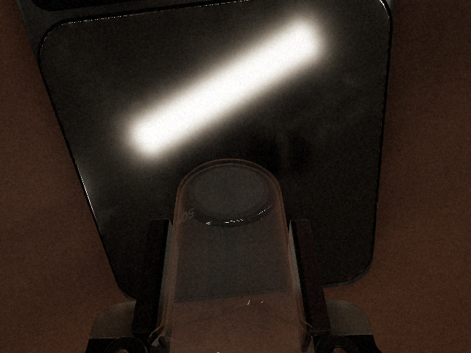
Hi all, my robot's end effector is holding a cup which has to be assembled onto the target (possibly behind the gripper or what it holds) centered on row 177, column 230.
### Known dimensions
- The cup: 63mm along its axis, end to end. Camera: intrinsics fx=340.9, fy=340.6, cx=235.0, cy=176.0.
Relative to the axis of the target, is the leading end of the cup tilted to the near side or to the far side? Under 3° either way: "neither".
Near side
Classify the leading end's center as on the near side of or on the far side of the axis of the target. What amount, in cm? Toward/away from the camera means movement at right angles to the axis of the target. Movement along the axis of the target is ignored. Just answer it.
0.0 cm
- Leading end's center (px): [228, 191]
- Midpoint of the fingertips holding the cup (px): [231, 233]
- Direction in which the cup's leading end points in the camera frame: [-0.03, -0.71, 0.70]
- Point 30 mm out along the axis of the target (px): [231, 213]
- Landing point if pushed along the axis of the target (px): [228, 177]
